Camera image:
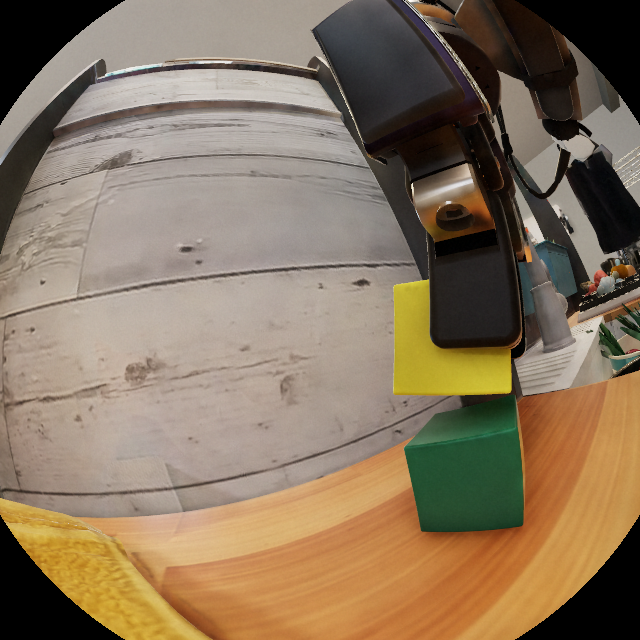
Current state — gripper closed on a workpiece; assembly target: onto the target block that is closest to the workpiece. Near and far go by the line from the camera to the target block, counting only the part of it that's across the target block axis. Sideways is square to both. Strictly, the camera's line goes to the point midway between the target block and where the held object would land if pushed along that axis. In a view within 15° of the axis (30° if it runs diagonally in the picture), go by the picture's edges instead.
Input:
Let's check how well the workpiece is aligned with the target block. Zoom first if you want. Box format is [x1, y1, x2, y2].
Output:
[340, 250, 600, 510]
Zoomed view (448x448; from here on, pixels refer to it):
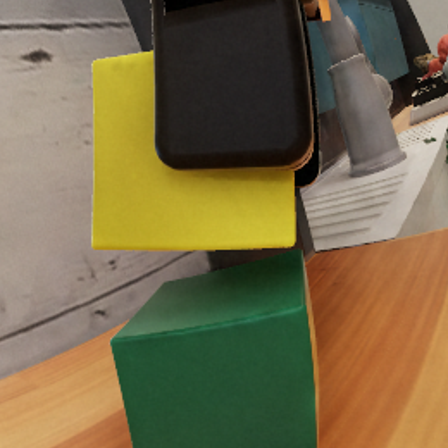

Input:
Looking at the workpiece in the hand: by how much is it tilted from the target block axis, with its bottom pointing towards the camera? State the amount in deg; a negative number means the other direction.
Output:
10

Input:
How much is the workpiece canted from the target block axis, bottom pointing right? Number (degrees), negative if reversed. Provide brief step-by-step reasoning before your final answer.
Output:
Bottom at x=200, y=247
10 mm back along its center line: x=201, y=187
If it were straight, that would be at x=185, y=189
The difference has a component of 15.7 px right
At about 5.92 px/mm, that's 15.7 / 5.92 = 2.7 mm
Its upper end leans asin(2.7 / 10) = 16° that way, so its bottom points left
So: -16

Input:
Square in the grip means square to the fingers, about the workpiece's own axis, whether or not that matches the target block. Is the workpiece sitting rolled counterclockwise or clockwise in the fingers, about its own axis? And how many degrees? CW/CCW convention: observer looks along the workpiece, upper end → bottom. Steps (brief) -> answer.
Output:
Across its bottom, its midline runs from x=118, y=247 to x=286, y=244
Square in the fingers, that would run from x=123, y=247 to x=286, y=244
So it's rolled about 11° counterclockwise
So: Counterclockwise, 11°

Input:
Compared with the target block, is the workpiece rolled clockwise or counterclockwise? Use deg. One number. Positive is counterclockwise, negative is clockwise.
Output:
6

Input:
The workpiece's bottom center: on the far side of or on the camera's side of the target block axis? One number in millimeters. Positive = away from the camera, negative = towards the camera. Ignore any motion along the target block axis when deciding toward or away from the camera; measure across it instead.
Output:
1.0
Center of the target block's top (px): x=218, y=291
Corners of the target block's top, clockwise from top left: x=162, y=281, x=302, y=246, x=307, y=304, x=106, y=340
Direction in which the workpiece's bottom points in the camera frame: [-0.06, 0.97, -0.25]
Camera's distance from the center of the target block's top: 7.8 cm
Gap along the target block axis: 7.9 mm
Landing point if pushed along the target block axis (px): x=210, y=292
